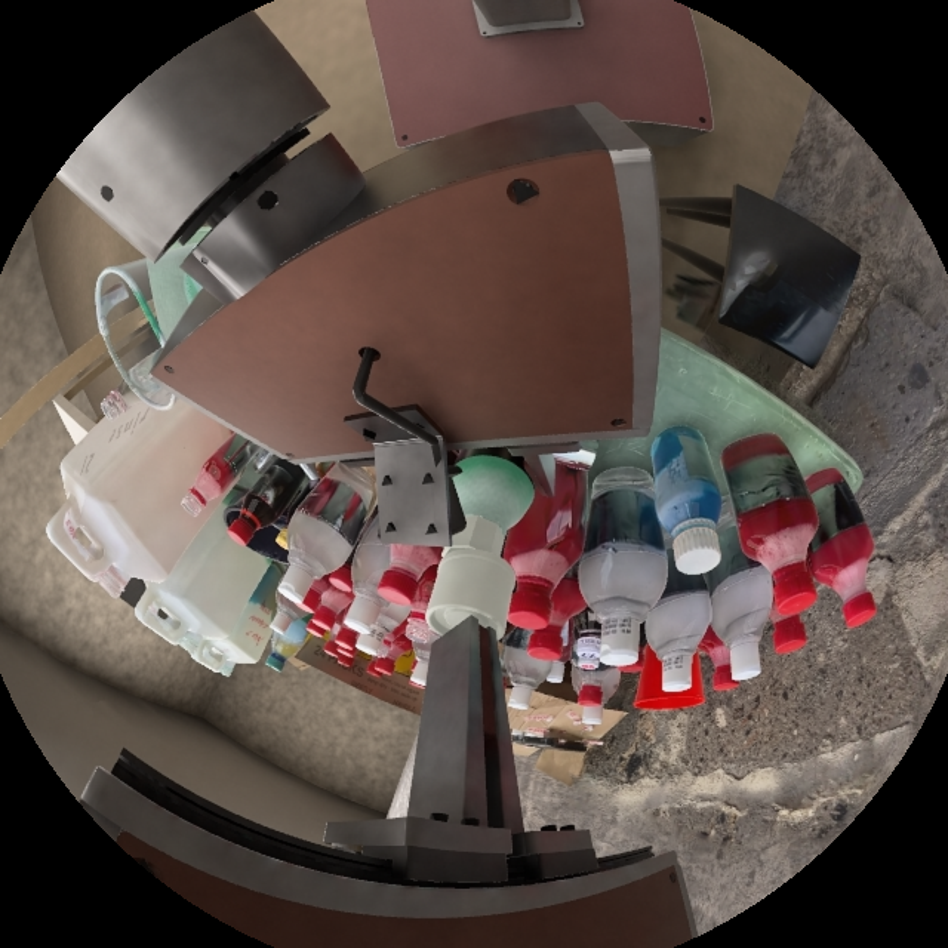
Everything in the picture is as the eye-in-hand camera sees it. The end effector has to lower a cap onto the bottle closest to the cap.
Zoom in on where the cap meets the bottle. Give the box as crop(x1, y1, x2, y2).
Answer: crop(400, 480, 580, 660)
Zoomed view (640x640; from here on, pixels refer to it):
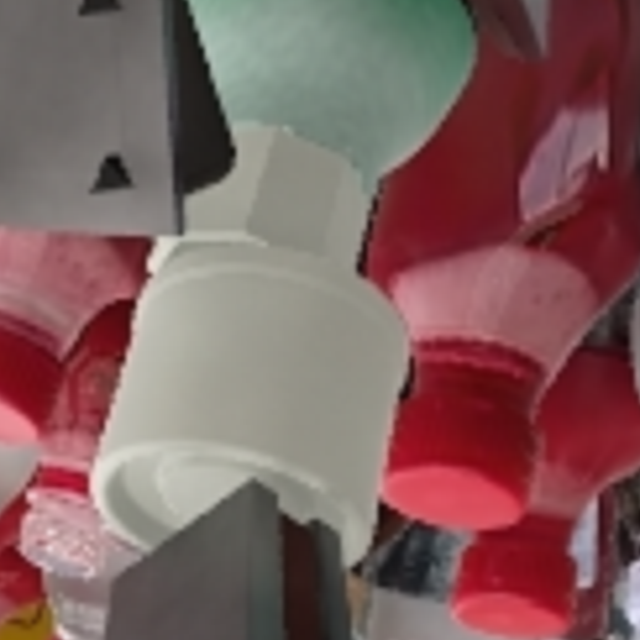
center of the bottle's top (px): (244, 288)
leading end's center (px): (275, 326)
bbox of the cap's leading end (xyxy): [142, 234, 411, 404]
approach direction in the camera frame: [0.25, -0.68, 0.69]
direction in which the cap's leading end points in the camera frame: [0.19, -0.59, 0.79]
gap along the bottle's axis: 10.7 mm
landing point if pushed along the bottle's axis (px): (297, 251)
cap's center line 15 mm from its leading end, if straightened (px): (240, 441)
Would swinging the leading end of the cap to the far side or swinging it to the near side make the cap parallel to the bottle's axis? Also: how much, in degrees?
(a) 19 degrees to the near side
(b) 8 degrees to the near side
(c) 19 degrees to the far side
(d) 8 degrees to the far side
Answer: b
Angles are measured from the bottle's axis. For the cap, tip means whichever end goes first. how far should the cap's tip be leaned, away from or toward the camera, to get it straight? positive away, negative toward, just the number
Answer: -8°
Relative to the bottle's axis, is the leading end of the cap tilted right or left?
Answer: left
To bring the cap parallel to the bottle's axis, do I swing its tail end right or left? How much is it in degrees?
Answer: 2 degrees left
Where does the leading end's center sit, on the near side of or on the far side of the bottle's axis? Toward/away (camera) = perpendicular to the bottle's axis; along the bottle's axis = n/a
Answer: near side
